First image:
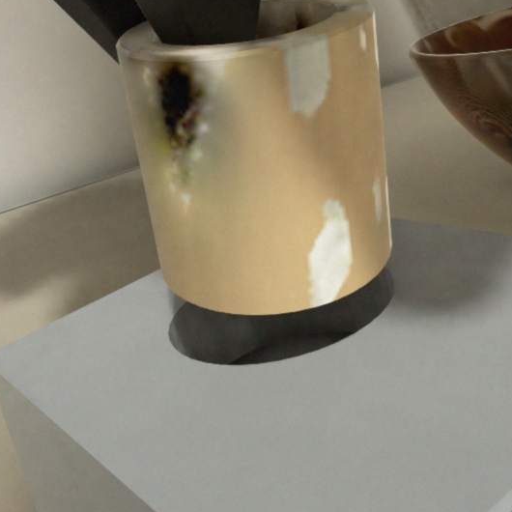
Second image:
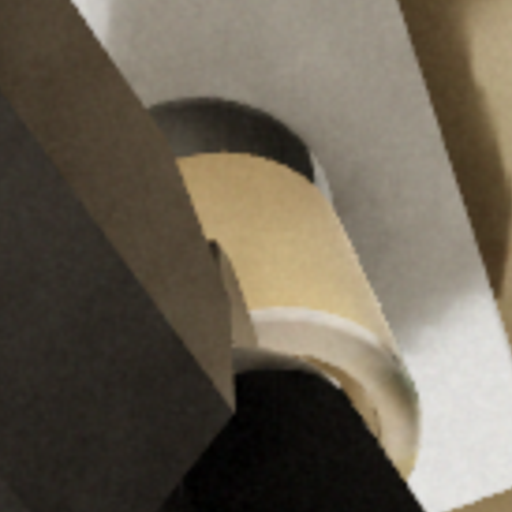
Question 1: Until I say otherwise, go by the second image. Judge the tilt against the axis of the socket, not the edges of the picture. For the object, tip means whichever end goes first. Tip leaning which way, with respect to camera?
Toward the camera.

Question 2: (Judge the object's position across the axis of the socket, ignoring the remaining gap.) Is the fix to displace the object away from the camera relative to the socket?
No
